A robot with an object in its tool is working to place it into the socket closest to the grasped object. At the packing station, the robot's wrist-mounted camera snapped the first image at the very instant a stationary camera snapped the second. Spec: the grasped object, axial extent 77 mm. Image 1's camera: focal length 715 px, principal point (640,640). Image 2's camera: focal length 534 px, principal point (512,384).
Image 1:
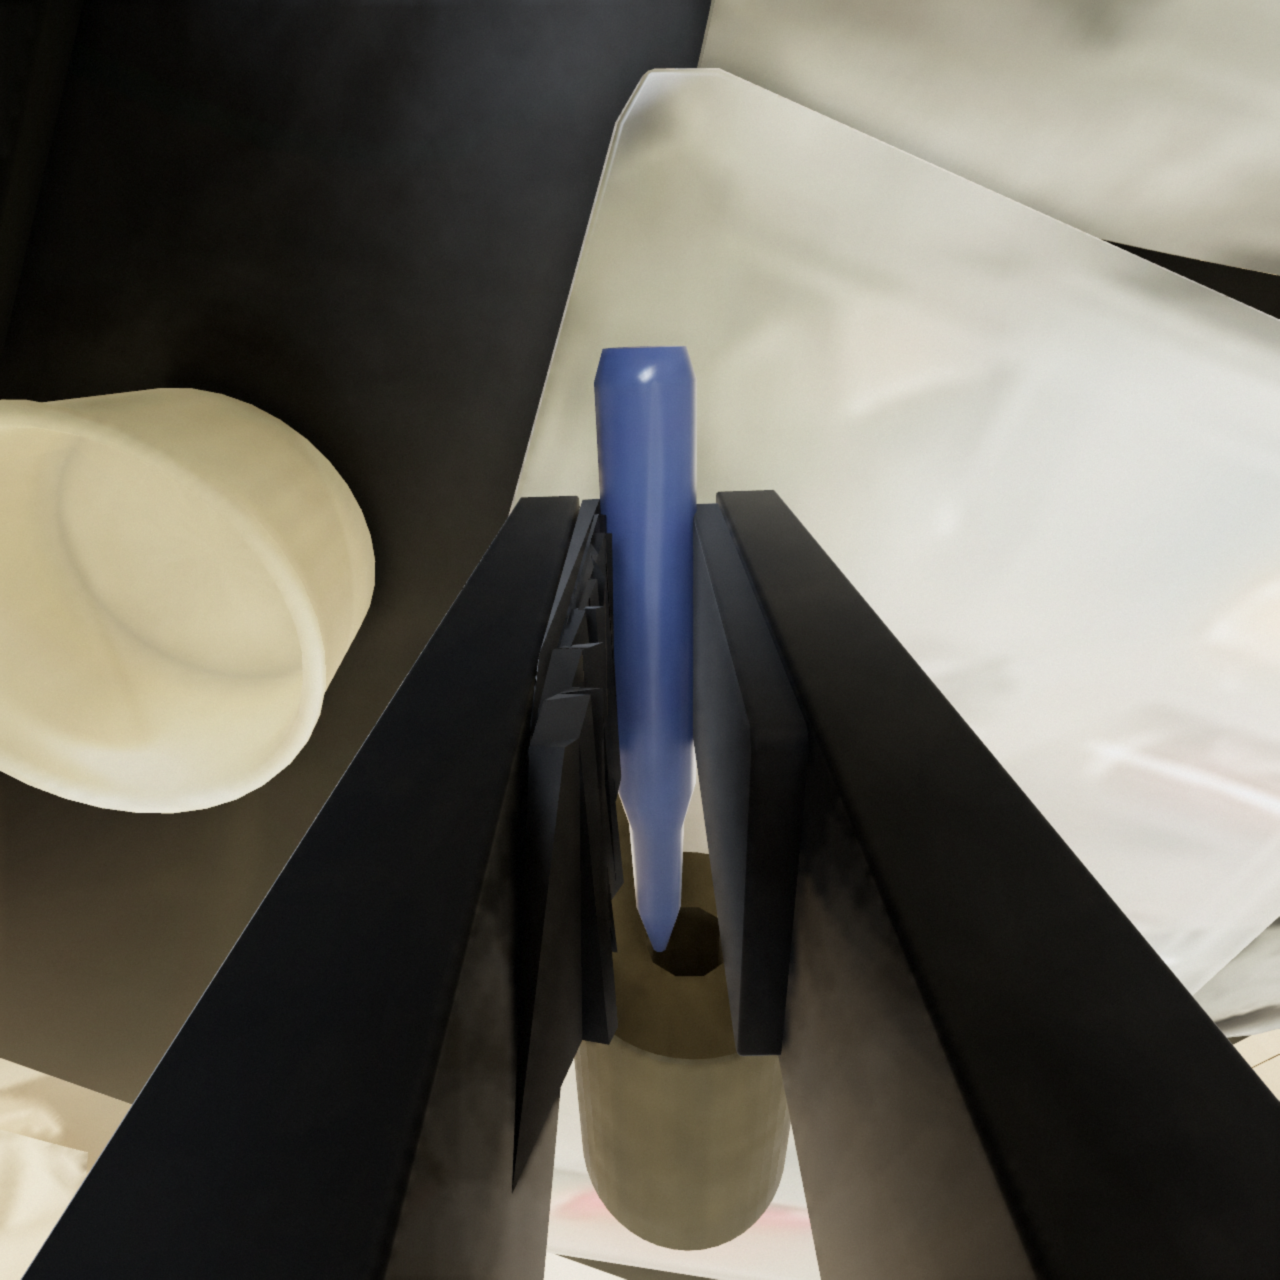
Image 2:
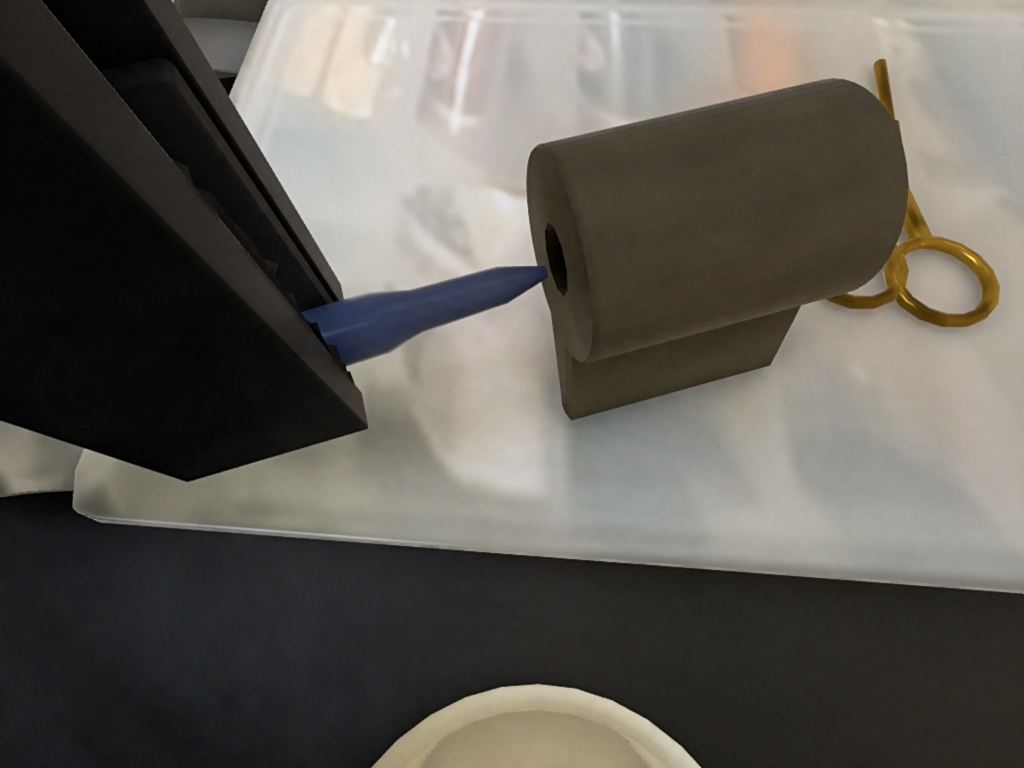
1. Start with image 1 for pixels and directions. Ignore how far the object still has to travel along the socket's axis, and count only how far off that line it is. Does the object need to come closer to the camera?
No.

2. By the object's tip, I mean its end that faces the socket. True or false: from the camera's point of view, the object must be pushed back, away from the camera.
True

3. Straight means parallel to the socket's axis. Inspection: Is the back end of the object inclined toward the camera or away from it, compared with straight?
The back end is inclined 4° away from the camera.

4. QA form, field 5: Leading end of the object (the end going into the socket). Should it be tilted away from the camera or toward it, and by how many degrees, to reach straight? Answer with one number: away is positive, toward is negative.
4°

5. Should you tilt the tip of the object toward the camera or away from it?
away

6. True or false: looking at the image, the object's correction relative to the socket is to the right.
True
